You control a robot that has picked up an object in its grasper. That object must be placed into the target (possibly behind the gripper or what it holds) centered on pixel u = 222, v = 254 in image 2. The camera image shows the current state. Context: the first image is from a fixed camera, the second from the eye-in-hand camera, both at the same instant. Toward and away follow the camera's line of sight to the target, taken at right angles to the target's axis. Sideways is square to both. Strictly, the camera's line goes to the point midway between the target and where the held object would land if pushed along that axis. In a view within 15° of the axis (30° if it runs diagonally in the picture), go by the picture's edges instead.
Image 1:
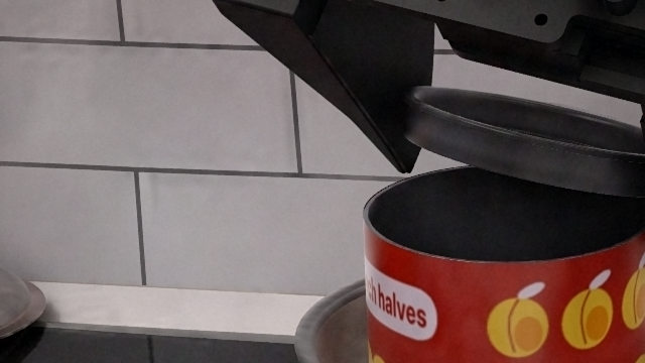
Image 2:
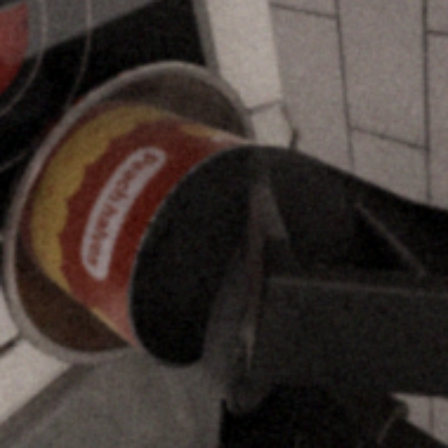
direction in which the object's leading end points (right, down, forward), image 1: [-0.20, 0.97, 0.17]
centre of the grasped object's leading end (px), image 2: (261, 279)
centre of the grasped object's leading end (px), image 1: (537, 163)
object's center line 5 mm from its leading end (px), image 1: (542, 141)
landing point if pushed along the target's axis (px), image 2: (234, 264)
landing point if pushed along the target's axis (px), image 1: (538, 208)
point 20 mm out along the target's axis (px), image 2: (276, 284)
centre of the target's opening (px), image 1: (507, 212)
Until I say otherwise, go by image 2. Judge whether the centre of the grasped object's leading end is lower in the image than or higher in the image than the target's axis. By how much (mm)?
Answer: lower, 1 mm
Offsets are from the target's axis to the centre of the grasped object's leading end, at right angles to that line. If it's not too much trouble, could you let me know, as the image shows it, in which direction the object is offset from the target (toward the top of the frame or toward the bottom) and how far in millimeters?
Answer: Toward the bottom of the frame, 1 mm
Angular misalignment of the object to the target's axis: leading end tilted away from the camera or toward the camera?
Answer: toward
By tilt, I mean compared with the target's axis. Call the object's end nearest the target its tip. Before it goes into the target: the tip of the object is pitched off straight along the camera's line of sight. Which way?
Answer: Toward the lens
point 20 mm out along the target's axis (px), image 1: (505, 126)
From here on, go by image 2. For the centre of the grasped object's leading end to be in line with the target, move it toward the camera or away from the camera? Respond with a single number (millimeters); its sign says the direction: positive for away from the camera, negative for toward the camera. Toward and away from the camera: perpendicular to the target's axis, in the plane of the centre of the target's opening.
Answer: -7
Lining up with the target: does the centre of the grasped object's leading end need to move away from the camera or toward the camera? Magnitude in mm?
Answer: toward, 7 mm
